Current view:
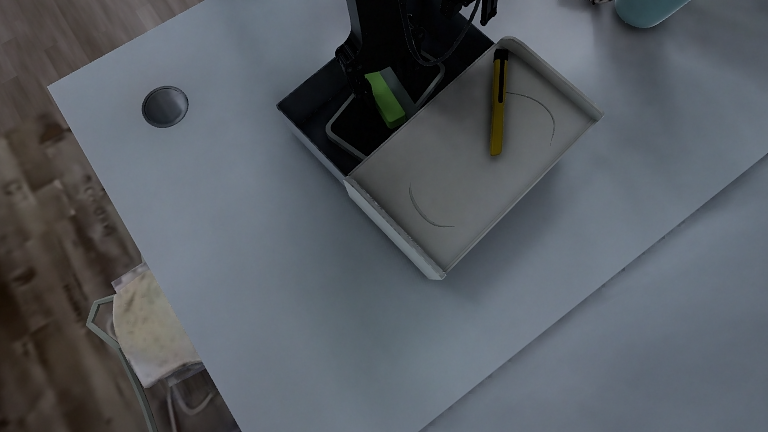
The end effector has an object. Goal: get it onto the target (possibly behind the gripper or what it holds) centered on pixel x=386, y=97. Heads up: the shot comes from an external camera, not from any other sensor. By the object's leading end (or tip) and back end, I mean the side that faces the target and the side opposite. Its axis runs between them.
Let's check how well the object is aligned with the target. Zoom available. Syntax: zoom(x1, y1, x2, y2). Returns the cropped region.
zoom(240, 0, 480, 240)
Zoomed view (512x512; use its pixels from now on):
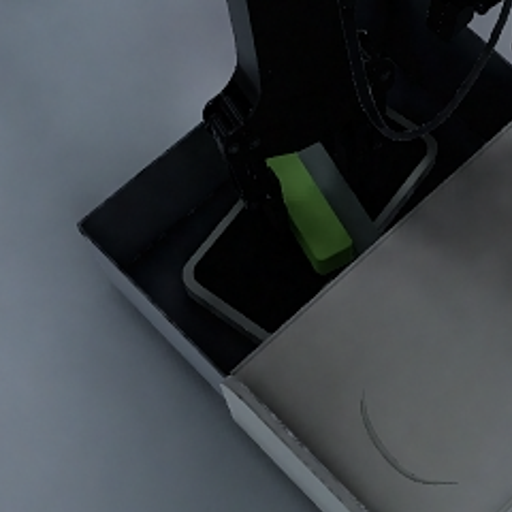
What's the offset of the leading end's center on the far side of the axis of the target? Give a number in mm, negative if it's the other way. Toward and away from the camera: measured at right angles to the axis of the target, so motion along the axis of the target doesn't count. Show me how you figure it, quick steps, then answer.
Leading end at (313,203), target at (312,208)
Gap along the axis ≈ 7.4 mm
Pushed straight on, it lands at (313,210)
Its miss has a component of 1.4 px toward the camera
Scale that way ≈ 1.58 px/mm
Offset = 1.4 / 1.58 = 0.9 mm
Answer: -0.9
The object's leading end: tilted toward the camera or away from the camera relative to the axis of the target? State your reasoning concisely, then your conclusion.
If it were straight, the object would be seen about 32° from end-on
It's seen about 36° from end-on
Its back end leans 36 - 32 = 4° away from the camera, so its leading end points toward the camera
Answer: toward
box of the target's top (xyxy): [172, 75, 446, 354]
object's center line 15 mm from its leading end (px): (312,185)
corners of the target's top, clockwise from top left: (341,75), (446,142), (281,354), (172,278)
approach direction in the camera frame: [-0.01, 0.19, 0.98]
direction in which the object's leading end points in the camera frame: [0.05, 0.27, 0.96]
